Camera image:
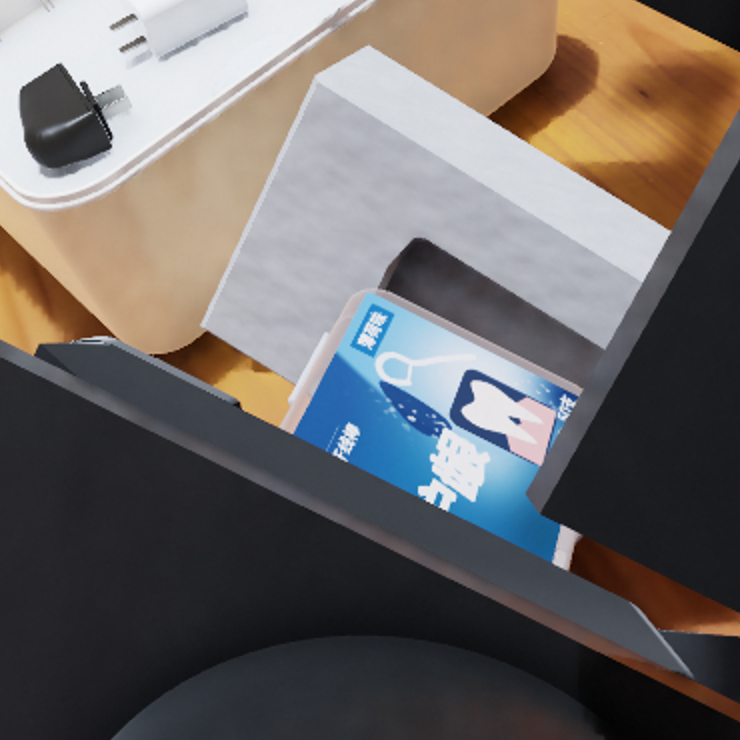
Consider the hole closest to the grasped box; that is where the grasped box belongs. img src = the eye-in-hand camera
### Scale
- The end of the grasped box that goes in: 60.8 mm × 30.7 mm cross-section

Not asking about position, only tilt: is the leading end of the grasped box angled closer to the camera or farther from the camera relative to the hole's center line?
Closer
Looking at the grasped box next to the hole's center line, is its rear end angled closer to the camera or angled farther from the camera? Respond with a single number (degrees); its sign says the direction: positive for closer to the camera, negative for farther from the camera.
-14.8
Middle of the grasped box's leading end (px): [455, 378]
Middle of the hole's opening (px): [489, 358]
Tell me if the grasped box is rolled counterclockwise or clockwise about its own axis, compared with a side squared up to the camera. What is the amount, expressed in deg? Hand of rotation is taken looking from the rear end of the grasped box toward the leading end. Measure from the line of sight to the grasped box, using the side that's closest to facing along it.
Clockwise, 9.7 deg
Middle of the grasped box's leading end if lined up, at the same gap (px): [477, 386]
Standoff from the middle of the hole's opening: 15.5 mm
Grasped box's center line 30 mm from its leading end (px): [421, 472]
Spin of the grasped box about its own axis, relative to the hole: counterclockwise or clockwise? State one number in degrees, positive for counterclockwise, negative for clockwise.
3.4
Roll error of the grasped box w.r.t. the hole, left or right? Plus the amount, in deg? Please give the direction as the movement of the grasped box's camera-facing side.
Left, 3.4 deg
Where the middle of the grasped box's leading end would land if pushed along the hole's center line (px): [468, 350]
